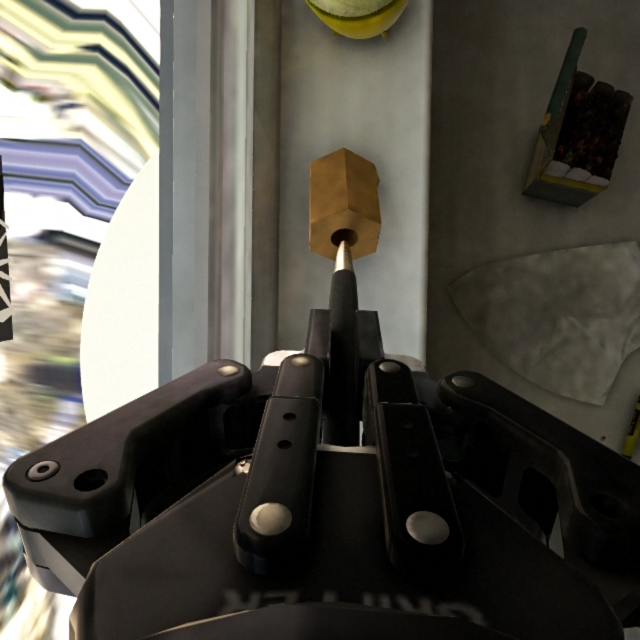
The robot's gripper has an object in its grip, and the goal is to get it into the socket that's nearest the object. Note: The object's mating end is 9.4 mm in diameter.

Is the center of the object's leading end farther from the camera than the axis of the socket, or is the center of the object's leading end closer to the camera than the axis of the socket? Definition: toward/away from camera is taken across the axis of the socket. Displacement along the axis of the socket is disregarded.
closer
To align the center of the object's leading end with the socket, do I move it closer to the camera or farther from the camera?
farther
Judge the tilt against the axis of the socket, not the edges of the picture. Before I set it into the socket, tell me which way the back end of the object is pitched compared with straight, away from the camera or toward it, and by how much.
Toward the camera by 10.1°
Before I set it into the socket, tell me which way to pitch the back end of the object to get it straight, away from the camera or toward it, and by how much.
Away from the camera by 10.1°
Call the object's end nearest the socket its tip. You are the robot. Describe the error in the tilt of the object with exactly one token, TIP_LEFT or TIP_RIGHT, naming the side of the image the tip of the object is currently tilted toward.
TIP_RIGHT
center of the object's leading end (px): (344, 243)
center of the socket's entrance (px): (344, 238)
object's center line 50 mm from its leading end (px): (342, 325)
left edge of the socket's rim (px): (330, 239)
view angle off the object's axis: 36.8 degrees
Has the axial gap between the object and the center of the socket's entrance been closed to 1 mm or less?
no
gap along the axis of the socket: 4.7 mm
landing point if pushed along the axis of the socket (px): (343, 235)
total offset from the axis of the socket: 1.8 mm
